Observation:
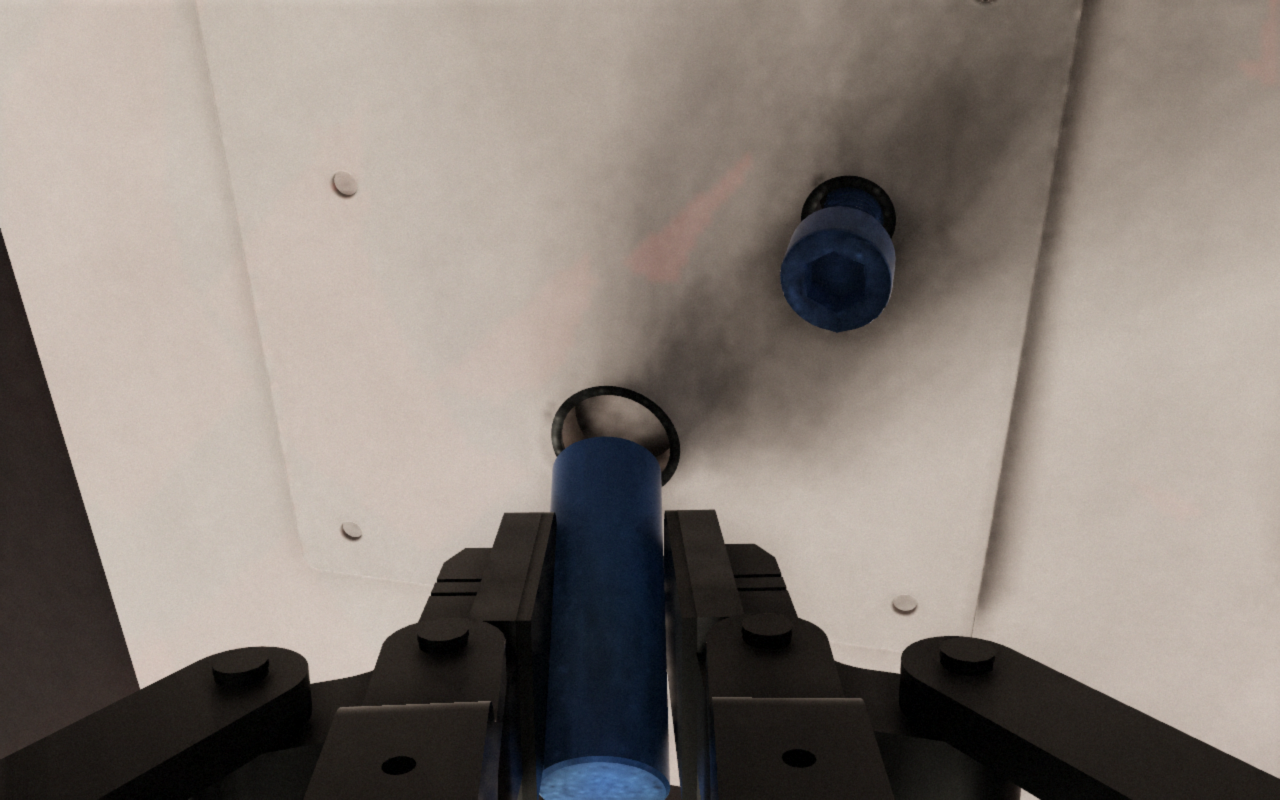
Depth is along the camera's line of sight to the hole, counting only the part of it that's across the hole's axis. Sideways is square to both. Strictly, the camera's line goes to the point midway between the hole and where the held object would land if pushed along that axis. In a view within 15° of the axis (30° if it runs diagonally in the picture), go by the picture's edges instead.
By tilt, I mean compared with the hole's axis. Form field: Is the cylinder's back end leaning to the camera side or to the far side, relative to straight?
The back end leans 11.1° to the far side.

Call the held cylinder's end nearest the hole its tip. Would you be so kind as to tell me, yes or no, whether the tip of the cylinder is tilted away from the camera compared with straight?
No

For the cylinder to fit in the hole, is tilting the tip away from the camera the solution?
Yes

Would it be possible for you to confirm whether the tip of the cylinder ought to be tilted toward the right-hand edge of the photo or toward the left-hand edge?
It ought to be tilted toward the right-hand edge.

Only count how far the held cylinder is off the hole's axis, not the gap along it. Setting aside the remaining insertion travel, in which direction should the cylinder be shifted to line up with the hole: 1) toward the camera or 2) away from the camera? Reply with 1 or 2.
1
